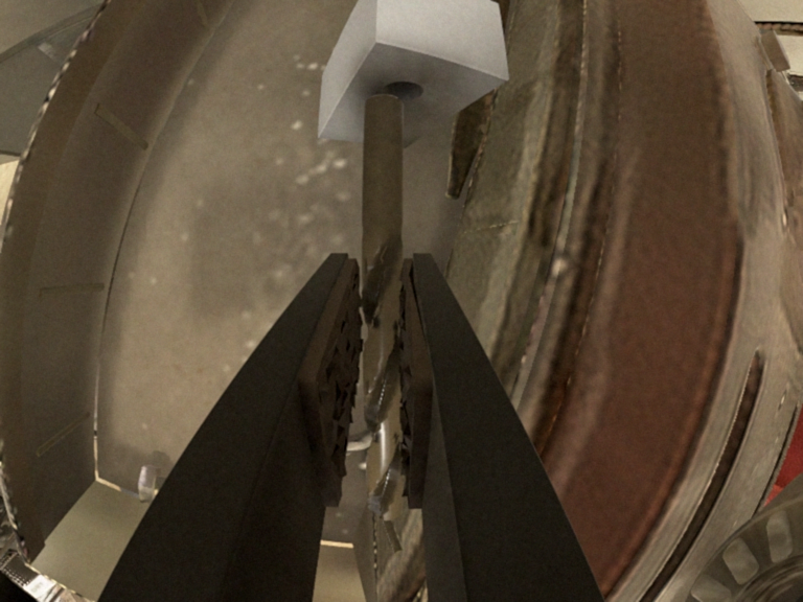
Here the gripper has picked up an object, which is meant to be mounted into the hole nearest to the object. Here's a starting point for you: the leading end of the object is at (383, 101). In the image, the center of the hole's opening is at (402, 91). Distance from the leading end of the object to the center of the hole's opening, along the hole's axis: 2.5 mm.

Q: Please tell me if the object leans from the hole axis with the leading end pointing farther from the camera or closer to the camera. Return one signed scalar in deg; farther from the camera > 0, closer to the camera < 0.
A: 1
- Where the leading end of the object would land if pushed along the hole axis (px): (383, 94)
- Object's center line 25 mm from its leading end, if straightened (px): (382, 188)
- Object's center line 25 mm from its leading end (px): (382, 188)
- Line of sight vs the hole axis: 61°

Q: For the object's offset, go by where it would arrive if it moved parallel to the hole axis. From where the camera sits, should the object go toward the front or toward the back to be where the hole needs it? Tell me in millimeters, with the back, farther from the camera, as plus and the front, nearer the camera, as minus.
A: -2 mm
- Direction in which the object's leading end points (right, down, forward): [0.00, -1.00, -0.07]
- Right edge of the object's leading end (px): (403, 102)
